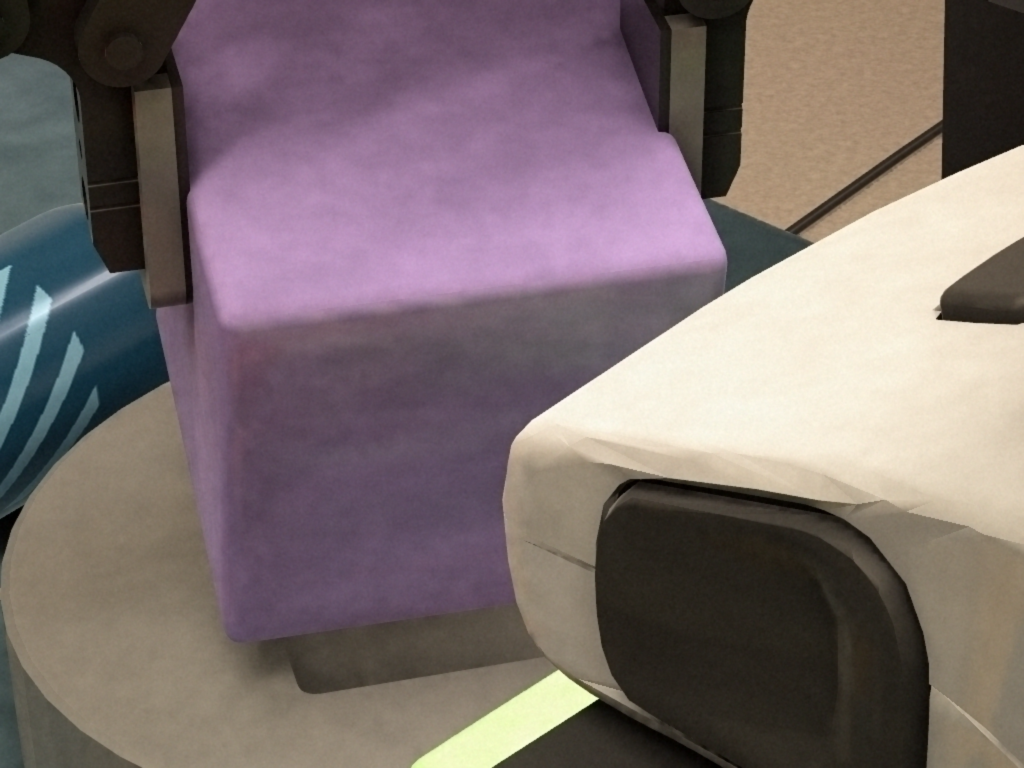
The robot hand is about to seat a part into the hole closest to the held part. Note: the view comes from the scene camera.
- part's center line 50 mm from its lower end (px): (420, 217)
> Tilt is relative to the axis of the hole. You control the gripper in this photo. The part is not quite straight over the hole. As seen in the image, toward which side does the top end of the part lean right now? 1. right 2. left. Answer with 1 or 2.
1
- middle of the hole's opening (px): (484, 533)
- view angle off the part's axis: 42°
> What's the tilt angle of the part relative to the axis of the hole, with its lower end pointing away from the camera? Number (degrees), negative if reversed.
17
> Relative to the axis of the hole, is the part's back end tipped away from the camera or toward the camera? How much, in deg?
toward, 17°
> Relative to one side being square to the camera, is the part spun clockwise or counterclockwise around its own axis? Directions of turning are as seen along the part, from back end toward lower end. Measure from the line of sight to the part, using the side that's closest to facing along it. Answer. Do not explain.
counterclockwise
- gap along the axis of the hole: 17.8 mm
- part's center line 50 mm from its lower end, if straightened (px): (392, 158)
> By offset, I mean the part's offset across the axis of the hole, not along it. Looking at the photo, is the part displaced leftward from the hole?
Yes
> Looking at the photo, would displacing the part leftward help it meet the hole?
No
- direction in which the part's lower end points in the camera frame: [-0.05, 0.68, 0.73]
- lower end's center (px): (412, 446)
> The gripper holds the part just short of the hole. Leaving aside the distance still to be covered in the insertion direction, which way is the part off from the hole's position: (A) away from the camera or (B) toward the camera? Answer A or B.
B
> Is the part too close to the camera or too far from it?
Too close
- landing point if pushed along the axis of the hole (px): (418, 543)
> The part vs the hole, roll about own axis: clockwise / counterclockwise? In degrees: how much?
0°
